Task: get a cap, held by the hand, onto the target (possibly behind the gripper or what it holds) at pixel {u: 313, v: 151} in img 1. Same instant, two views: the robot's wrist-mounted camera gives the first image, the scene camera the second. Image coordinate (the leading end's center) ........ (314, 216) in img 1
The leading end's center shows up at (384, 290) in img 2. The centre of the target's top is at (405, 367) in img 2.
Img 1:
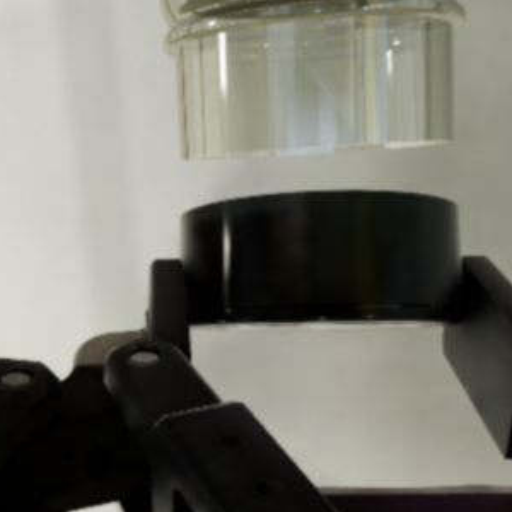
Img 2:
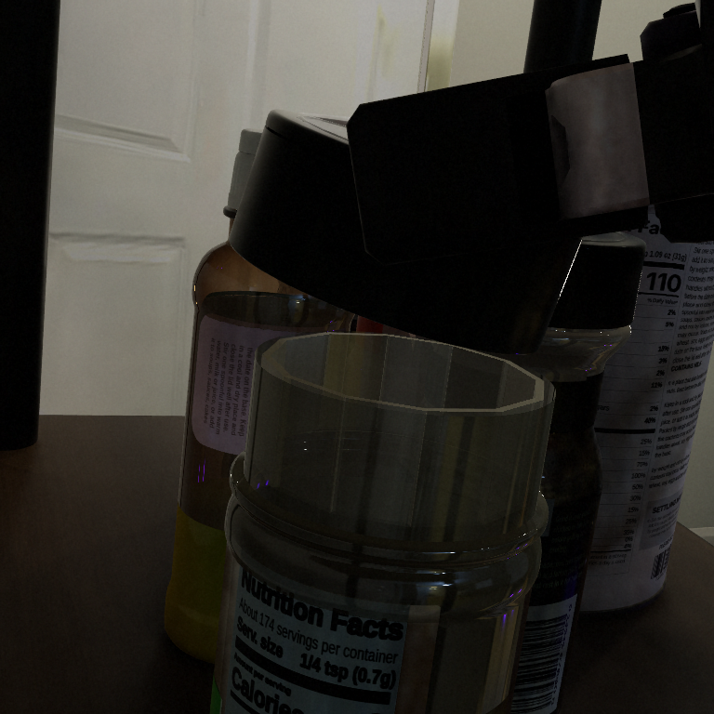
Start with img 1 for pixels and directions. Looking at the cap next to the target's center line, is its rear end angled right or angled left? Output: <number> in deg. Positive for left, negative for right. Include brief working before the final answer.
Leading end at (314, 216)
20 mm back along its center line: (316, 316)
If it were straight, that would be at (317, 315)
The difference has a component of 1.1 px left
At about 5.11 px/mm, that's 1.1 / 5.11 = 0.2 mm
Its rear end leans asin(0.2 / 20) = 1° that way, so its leading end points right
=> 1
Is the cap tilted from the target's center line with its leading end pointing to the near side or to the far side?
far side
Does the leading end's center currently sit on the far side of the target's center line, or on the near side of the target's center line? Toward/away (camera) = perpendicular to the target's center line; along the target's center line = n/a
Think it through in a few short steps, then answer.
Img 1: leading end at (314, 216), target at (313, 151)
Img 2: leading end at (384, 290), target at (405, 367)
Let g be the gap along the axis, d the offset away from img 1's camera, and s the offset to the right in img 1
s ≈ -0.3 mm
In img 1 it looks 12.7 mm out along the axis: 1.0 g + 0.02 d = 12.7
In img 2 it looks -5.0 mm across the axis (right is positive): -1.0 d - 0.02 s = -5.0
Solving: g = 12.6 mm, d = 5.0 mm
=> far side
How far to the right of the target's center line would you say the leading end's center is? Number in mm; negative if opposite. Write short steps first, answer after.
Leading end at (314, 216), target at (313, 151)
Gap along the axis ≈ 12.6 mm
Pushed straight on, it lands at (312, 152)
Its miss has a component of 1.4 px left
Scale that way ≈ 5.26 px/mm
Offset = 1.4 / 5.26 = 0.3 mm
=> -0.3
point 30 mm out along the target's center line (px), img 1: (318, 306)
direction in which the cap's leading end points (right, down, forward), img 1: [-0.01, -1.00, 0.08]
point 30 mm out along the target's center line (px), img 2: (429, 189)
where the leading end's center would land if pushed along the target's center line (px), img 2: (375, 363)
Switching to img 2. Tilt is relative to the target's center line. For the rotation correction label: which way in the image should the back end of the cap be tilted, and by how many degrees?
Left, 12°
